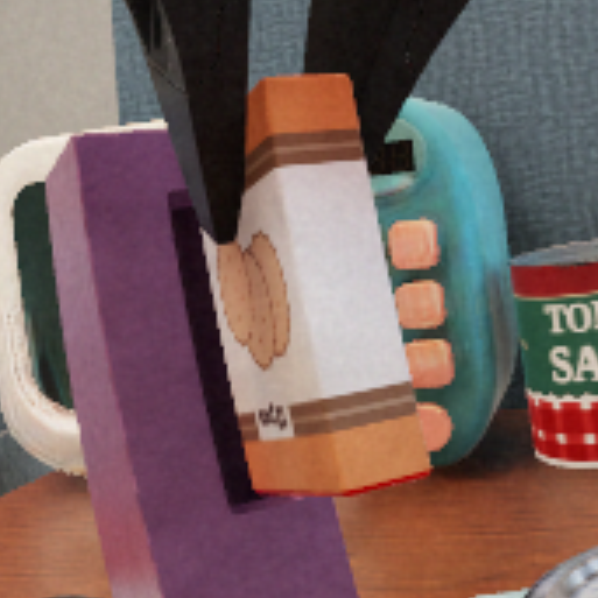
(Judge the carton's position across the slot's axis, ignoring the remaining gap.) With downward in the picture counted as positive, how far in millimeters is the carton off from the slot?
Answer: -4.5 mm
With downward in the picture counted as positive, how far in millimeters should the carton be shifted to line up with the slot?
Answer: +4.5 mm
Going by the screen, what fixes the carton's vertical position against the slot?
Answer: Bring it lower
